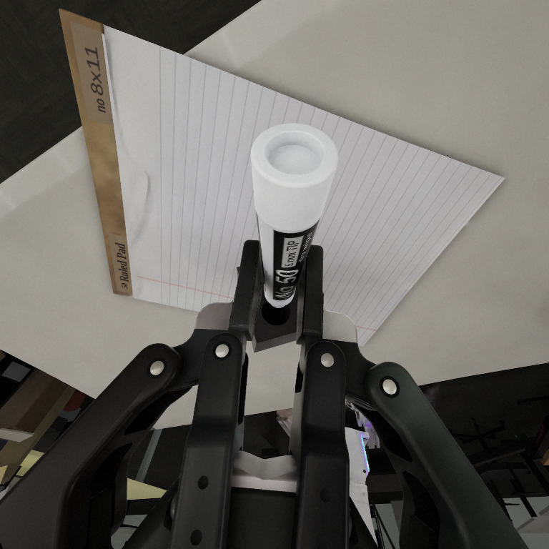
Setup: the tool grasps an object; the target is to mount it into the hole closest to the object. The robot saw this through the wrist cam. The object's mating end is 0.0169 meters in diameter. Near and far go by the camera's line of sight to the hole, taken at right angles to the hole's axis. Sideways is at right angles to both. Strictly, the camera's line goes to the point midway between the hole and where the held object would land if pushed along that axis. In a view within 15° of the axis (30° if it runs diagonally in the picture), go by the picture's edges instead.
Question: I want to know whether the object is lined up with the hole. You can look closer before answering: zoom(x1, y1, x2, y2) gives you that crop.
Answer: zoom(210, 230, 330, 350)
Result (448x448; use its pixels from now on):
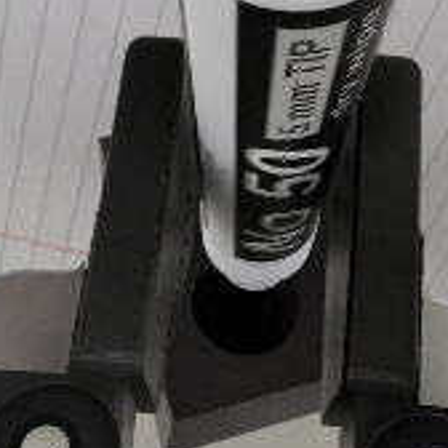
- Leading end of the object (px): (255, 255)
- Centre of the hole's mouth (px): (246, 300)
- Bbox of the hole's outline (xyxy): [191, 249, 299, 355]
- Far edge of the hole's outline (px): (264, 253)
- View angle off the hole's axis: 19 degrees
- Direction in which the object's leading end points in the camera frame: [-0.02, 0.38, 0.92]
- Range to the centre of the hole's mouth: 15.2 cm
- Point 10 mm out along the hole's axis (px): (253, 282)
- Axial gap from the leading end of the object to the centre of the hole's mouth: 9.8 mm
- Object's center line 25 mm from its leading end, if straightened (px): (278, 192)
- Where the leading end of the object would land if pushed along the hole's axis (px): (247, 274)
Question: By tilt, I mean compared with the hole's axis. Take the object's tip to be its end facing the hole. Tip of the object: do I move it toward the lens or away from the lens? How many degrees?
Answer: Toward the lens, 6°
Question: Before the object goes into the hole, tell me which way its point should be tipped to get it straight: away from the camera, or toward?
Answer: Toward
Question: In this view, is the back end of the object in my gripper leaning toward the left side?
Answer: Yes
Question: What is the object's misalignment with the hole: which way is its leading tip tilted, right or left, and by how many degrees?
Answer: Right, 4 degrees
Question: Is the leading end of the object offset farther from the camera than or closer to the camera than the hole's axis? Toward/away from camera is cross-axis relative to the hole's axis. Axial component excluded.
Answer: Farther
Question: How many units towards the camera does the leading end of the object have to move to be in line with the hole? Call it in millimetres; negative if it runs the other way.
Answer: 4.6
